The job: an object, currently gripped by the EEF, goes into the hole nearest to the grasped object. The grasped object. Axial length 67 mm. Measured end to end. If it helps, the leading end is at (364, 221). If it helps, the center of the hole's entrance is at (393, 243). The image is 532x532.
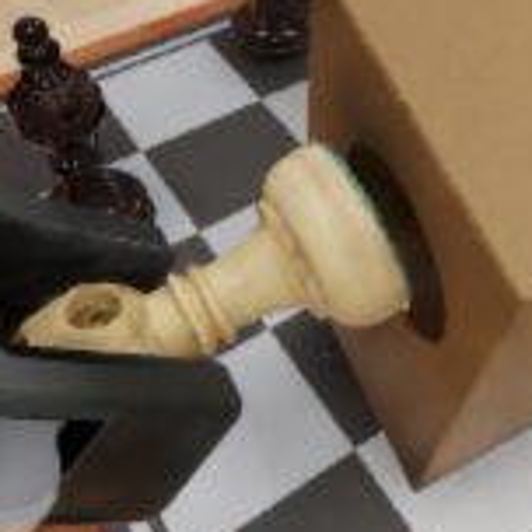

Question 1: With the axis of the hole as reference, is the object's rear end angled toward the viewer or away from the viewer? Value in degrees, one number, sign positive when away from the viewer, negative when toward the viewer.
4

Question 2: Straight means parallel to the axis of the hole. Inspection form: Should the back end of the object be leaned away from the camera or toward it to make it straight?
The back end should be leaned 4° toward the camera.

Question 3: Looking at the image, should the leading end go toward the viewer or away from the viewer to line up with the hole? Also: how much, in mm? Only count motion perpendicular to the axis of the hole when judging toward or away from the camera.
2.3 mm away

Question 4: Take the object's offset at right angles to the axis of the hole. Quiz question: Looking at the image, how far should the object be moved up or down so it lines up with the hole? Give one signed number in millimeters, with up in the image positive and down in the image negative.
-4.8 mm

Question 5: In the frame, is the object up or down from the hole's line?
It's up from the line in the frame.
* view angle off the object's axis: 80°
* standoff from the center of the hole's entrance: 3.6 mm
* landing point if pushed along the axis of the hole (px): (385, 212)
